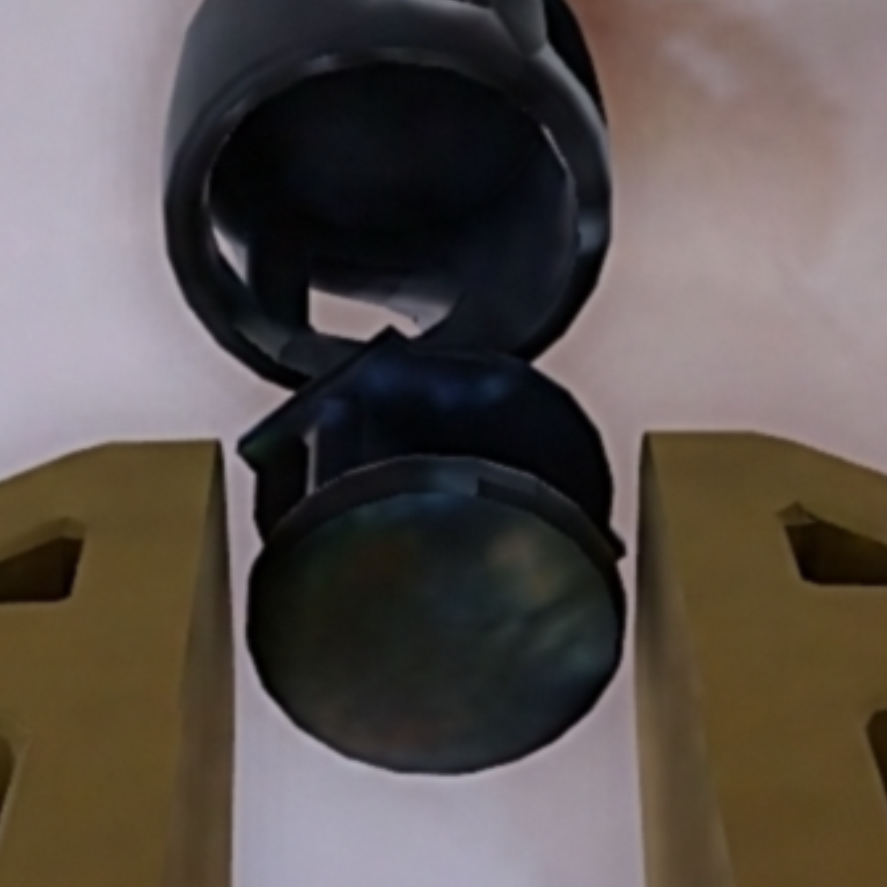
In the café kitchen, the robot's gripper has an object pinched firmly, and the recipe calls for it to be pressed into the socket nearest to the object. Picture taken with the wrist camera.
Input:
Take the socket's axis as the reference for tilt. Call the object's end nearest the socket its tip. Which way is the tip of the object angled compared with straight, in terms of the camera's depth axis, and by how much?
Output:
Toward the camera, 2°

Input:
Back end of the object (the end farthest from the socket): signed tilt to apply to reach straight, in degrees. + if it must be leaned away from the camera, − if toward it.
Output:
-2°

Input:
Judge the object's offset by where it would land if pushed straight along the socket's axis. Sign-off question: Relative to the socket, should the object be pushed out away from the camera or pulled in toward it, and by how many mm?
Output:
In toward the camera, 11 mm

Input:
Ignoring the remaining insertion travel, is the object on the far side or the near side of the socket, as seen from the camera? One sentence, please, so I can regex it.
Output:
It is on the far side.

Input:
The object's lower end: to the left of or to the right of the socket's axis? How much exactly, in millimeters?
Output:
Right, 1 mm

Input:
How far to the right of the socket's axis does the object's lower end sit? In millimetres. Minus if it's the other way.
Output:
+1

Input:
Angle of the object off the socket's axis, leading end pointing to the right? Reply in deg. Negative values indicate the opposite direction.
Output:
+1

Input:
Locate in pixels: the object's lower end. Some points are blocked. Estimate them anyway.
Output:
(432, 485)

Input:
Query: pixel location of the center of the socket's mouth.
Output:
(388, 230)

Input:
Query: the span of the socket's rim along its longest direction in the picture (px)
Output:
373 px

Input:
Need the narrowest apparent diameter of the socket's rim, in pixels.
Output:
317 px

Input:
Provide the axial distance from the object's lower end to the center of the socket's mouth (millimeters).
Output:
1 mm

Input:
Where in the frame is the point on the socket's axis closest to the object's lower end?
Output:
(388, 243)

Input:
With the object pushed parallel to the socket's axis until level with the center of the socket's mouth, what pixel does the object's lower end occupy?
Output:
(432, 472)

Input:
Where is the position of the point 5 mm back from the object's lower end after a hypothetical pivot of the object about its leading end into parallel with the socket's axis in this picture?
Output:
(437, 579)
